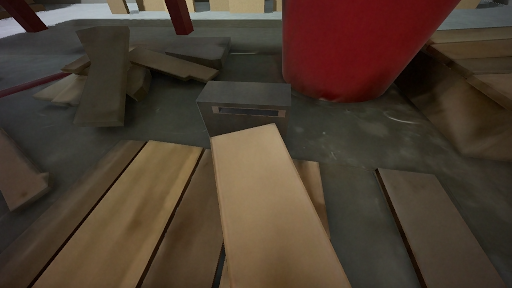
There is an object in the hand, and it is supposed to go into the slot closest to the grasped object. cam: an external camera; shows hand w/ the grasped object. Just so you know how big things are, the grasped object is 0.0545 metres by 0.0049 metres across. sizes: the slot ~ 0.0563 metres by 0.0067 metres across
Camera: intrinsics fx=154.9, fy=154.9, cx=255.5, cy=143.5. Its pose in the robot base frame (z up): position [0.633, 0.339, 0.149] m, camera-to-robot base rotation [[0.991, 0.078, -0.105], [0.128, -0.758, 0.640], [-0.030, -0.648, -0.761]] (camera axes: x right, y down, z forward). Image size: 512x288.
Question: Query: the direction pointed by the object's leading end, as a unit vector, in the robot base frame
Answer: [-0.39, 0.92, 0.10]
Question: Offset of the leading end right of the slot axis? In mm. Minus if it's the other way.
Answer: 0.3
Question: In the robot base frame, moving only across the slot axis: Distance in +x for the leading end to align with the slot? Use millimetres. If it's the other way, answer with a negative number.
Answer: -0.3
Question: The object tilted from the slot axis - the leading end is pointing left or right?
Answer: Left
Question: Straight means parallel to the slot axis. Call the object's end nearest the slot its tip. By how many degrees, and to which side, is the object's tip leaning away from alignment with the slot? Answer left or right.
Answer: 23 degrees, left
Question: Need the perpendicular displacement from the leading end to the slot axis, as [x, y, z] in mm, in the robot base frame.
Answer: [-0.3, 0.0, 0.0]
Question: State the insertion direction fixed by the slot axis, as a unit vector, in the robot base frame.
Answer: [0.00, 1.00, 0.00]
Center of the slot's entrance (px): (248,111)
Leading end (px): (243,131)
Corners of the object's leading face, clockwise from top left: (209,136), (274,122), (274,126), (210,140)
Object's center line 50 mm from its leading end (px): (260,188)
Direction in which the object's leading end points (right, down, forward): [-0.27, -0.79, 0.55]
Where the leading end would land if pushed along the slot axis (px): (248,111)
